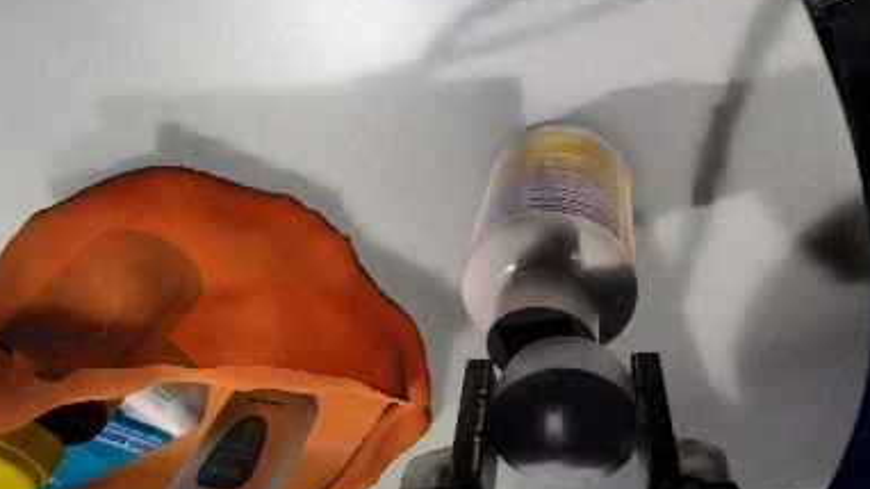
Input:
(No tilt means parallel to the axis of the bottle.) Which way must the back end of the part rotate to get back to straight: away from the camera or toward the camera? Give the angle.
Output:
Away from the camera, 11°

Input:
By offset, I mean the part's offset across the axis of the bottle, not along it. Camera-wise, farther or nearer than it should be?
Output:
Farther

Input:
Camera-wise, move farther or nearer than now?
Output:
Nearer

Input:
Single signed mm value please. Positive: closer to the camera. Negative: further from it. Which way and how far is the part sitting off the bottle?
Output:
-8

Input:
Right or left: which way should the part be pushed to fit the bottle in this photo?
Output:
It should be pushed to the left.

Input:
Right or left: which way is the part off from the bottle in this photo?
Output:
It's off to the right.

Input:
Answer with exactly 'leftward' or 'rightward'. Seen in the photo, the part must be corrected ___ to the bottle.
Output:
leftward
